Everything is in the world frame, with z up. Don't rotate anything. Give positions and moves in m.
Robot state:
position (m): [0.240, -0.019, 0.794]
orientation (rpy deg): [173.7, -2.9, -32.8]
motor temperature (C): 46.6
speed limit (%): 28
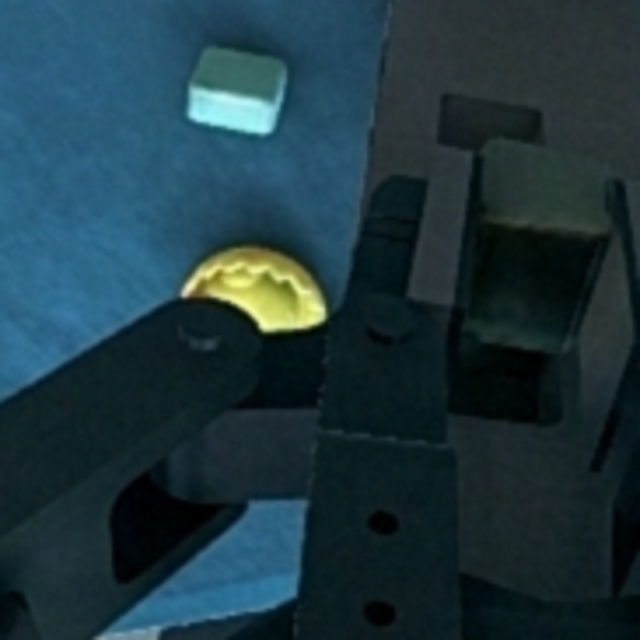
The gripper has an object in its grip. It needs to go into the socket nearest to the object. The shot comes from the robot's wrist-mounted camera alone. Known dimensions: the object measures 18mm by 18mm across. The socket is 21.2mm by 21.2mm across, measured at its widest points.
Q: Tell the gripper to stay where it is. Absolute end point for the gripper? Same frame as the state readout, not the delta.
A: [0.240, -0.019, 0.794]
